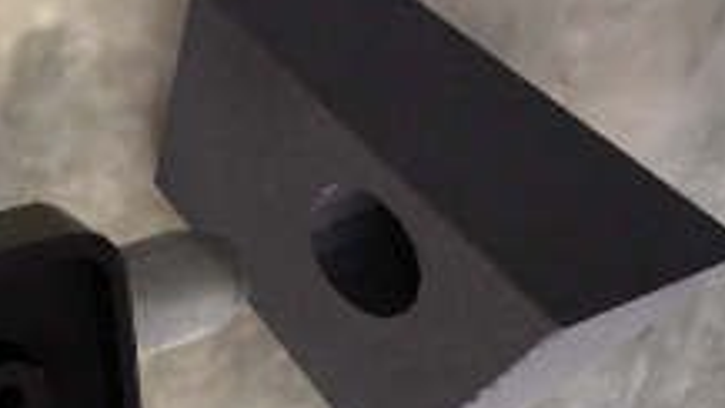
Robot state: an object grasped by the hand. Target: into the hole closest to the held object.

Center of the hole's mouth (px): (359, 252)
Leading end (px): (219, 272)
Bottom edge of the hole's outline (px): (394, 318)
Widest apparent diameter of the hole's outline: 148 px
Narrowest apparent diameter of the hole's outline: 93 px
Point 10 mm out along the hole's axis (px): (315, 270)
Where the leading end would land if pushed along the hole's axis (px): (321, 230)
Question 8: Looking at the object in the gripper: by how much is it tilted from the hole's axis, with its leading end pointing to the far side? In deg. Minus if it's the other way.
8
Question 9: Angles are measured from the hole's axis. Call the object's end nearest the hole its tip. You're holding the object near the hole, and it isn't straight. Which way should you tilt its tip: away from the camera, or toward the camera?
toward
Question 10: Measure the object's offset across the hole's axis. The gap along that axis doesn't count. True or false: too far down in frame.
False
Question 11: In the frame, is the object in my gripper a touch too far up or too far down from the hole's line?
up
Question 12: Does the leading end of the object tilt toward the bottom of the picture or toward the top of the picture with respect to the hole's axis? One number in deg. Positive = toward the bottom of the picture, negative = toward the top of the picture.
4
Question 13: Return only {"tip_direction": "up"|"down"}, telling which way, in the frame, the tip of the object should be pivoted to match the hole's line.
{"tip_direction": "up"}
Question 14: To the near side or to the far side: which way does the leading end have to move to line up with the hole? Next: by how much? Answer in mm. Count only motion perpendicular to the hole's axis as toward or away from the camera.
7.7 mm to the near side
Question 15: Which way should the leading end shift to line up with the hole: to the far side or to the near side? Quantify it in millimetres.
7.7 mm to the near side
